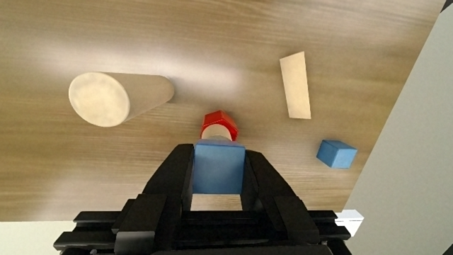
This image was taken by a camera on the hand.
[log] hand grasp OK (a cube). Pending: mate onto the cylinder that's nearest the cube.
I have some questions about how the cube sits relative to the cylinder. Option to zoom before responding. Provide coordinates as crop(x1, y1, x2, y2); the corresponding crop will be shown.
crop(170, 100, 280, 210)
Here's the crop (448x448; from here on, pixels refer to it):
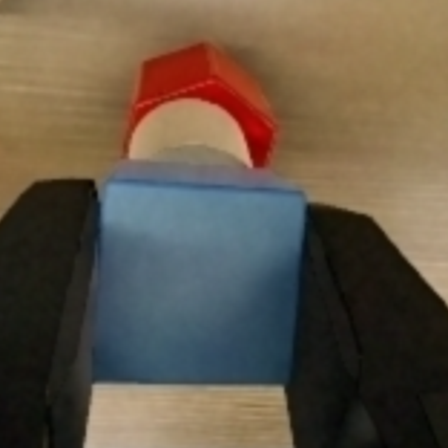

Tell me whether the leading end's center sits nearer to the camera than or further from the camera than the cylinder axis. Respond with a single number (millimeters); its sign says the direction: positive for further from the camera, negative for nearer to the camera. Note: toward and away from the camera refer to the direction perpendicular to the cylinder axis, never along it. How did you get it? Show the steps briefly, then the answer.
Leading end at (190, 237), cylinder at (192, 210)
Gap along the axis ≈ 9.6 mm
Pushed straight on, it lands at (188, 211)
Its miss has a component of 0.9 px further from the camera
Scale that way ≈ 4.32 px/mm
Offset = 0.9 / 4.32 = 0.2 mm
Answer: 0.2

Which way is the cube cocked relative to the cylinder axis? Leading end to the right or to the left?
left

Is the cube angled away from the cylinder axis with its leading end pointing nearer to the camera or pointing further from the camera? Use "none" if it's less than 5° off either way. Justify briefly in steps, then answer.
If it were straight, the cube would be seen about 32° from end-on
It's seen about 14° from end-on
Its tail end leans 32 - 14 = 18° nearer to the camera, so its leading end points further from the camera
Answer: further

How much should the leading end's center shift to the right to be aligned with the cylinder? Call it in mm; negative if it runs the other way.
0.9
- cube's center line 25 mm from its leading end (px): (199, 278)
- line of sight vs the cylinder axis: 30°
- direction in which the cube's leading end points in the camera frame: [-0.12, -0.02, 0.99]
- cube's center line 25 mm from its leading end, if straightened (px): (196, 329)
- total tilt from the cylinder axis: 19°
